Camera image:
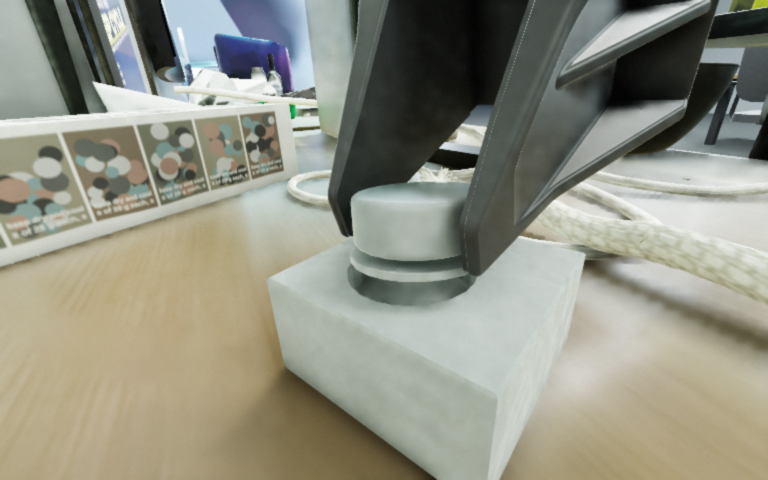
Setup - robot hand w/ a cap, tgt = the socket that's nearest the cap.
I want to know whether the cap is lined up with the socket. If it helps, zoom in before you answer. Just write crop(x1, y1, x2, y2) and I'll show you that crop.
crop(270, 160, 580, 470)
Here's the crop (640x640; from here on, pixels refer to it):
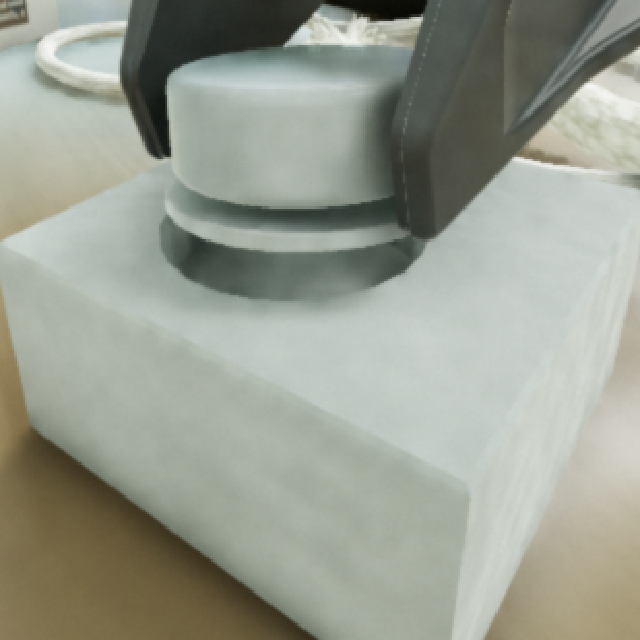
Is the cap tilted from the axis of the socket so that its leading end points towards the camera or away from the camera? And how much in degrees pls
7 degrees towards
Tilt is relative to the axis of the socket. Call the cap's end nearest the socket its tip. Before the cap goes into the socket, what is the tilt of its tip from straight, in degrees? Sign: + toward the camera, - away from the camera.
+7°
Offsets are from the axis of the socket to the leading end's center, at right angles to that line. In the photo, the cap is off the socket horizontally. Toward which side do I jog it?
The left side
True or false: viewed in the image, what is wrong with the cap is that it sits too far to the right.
True
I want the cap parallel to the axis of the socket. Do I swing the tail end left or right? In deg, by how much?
1 degree right
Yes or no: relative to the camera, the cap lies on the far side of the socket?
No
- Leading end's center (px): (309, 194)
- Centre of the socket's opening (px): (293, 221)
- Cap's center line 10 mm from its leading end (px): (306, 102)
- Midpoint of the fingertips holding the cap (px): (267, 151)
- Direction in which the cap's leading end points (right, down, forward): [0.05, 0.96, 0.29]
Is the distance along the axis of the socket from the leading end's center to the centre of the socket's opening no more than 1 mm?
No
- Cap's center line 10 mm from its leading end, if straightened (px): (309, 105)
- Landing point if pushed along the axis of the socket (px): (308, 242)
